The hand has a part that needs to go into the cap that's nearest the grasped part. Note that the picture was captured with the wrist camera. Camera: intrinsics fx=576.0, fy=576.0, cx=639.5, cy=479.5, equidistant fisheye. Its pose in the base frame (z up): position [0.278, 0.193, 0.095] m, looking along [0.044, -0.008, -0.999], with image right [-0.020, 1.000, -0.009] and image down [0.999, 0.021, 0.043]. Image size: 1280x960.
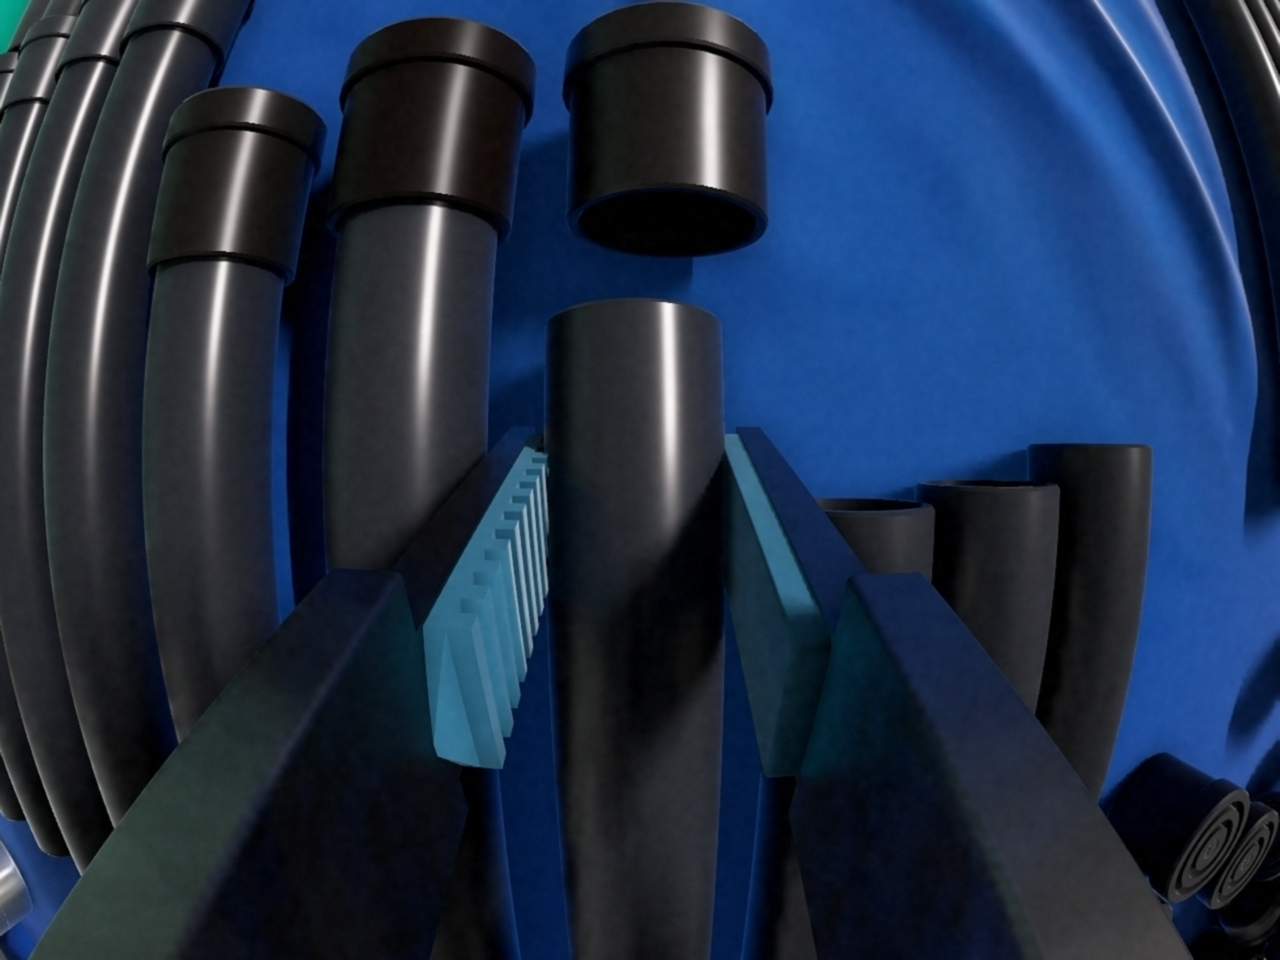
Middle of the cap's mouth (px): (667, 227)
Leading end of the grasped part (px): (633, 324)
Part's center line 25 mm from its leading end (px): (634, 500)
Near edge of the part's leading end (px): (631, 296)
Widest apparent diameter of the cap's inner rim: 176 px
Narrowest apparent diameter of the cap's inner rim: 64 px
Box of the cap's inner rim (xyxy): [579, 190, 756, 255]
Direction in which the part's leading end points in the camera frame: [-0.01, -1.00, 0.02]
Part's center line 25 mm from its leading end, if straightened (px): (629, 500)

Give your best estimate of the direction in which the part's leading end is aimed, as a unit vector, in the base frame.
[-1.00, -0.03, -0.06]

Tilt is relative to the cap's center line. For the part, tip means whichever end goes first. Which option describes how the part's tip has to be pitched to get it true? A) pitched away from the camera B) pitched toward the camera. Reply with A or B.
B

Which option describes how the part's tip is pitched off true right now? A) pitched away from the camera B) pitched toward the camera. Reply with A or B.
A

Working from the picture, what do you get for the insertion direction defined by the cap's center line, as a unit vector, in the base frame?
[-1.00, 0.00, 0.02]

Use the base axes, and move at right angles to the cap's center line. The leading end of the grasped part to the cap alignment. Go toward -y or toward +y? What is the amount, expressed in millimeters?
5 mm +y

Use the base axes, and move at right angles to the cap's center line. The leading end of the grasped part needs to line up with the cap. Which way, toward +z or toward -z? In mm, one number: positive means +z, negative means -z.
2

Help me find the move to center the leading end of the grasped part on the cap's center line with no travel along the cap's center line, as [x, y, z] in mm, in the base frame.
[0.0, 4.6, 1.7]

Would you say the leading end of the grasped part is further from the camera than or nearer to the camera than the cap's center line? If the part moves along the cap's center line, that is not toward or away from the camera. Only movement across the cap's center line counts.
Further

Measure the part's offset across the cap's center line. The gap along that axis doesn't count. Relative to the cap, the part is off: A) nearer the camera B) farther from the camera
B
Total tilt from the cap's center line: 5°
